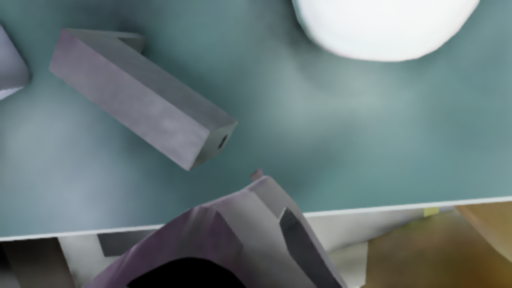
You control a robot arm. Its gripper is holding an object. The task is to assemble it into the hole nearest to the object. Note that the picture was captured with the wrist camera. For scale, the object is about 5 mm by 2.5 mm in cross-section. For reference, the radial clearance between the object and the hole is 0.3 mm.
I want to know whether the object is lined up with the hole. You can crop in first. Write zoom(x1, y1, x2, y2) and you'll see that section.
zoom(170, 110, 270, 210)
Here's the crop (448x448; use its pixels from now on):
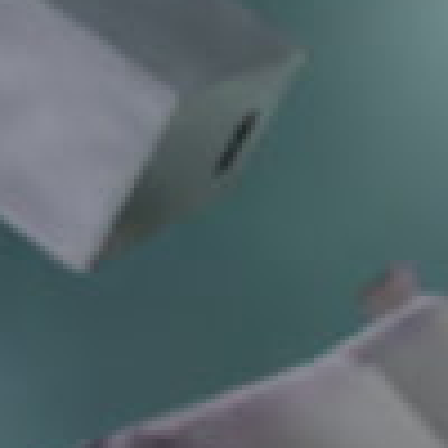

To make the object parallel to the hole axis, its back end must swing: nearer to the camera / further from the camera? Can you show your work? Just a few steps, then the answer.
If it were straight, the object would be seen about 85° from end-on
It's seen about 78° from end-on
Its back end leans 85 - 78 = 7° nearer to the camera, so its leading end points further from the camera
=> Further

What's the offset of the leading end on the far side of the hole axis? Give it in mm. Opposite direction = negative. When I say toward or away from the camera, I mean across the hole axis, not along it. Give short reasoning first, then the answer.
Leading end at x=382, y=277, hole at x=236, y=142
Gap along the axis ≈ 13.8 mm
Pushed straight in, it lands at x=228, y=169
Its miss has a component of 8.5 px further from the camera
Scale that way ≈ 3.12 px/mm
Offset = 8.5 / 3.12 = 2.7 mm
=> 2.7

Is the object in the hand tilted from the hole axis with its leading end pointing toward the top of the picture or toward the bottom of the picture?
Up

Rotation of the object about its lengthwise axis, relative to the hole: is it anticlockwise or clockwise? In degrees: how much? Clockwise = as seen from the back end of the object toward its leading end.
Hard to tell from this view: probably between 27 degrees clockwise and 3 degrees anticlockwise. I'd look again from closer, or from another side.

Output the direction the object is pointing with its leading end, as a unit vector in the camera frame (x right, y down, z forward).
[-0.53, -0.80, 0.27]

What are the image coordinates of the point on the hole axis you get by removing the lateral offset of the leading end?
x=394, y=253
